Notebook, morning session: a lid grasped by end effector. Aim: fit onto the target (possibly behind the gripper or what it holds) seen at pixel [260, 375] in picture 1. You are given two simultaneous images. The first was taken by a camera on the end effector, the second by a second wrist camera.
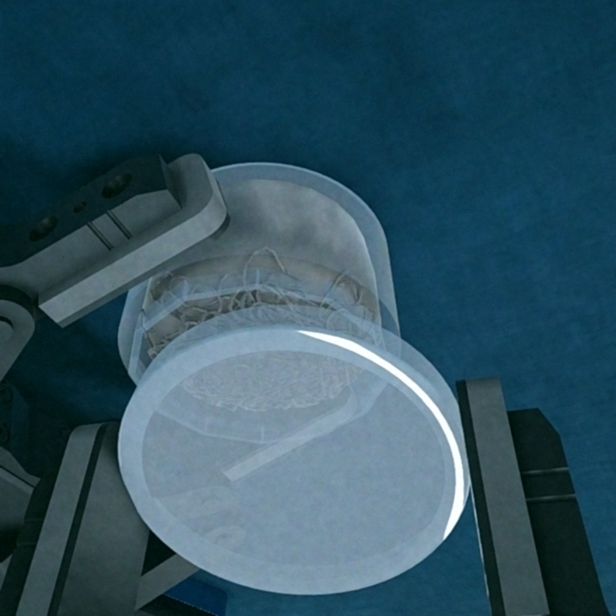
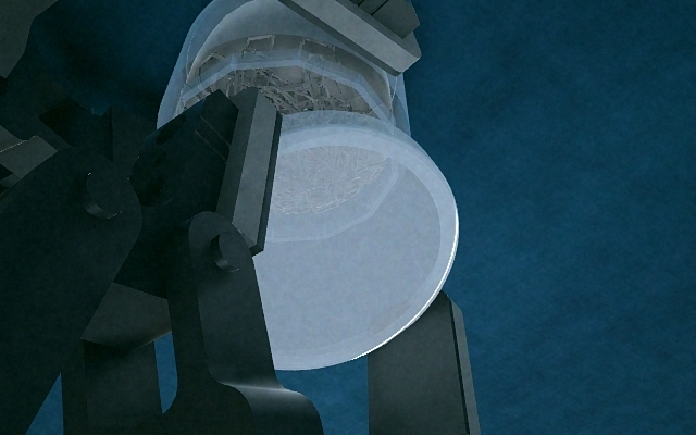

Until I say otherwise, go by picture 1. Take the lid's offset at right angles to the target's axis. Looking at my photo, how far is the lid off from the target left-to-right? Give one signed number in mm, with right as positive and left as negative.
+7.2 mm

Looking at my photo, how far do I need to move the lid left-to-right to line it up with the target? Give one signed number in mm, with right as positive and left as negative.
-7.2 mm

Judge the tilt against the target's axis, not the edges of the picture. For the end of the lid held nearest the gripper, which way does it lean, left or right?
left

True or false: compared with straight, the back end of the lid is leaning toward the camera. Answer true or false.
true

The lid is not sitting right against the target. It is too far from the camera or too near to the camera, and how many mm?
Too near to the camera, by 5.7 mm.
